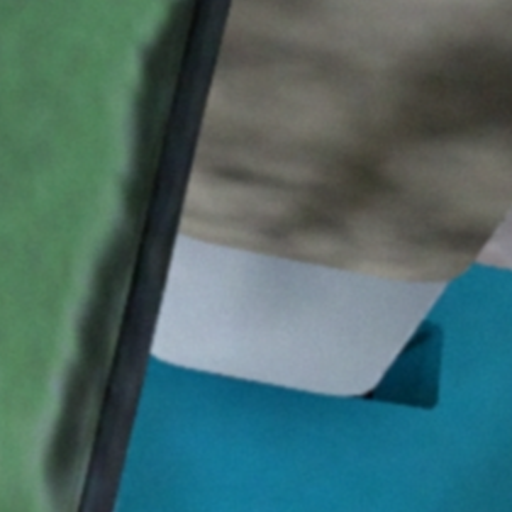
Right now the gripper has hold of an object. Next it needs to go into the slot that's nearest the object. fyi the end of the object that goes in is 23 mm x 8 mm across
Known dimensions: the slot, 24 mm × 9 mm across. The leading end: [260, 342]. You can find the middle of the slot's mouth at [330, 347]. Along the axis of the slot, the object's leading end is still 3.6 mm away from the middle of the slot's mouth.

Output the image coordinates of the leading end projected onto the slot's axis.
[336, 342]
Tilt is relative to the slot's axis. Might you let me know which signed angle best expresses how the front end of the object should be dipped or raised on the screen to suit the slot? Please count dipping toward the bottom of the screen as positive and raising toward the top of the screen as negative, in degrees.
-6°
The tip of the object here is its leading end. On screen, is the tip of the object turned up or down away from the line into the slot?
down
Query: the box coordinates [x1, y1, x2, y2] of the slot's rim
[210, 285, 444, 410]
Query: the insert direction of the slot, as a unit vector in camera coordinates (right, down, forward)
[-0.17, 0.42, 0.89]
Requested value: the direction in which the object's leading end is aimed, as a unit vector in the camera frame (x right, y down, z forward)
[-0.12, 0.51, 0.85]
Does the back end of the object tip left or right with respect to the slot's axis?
left
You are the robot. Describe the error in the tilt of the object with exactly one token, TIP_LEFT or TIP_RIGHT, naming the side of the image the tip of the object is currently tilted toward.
TIP_RIGHT
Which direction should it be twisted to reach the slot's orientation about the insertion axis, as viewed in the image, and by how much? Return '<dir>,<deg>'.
counterclockwise,2
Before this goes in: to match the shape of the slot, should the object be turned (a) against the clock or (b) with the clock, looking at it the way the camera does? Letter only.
a
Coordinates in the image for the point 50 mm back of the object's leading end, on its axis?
[329, 164]
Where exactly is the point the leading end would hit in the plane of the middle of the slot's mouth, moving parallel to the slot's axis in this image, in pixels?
[254, 347]
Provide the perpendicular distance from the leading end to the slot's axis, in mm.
8 mm
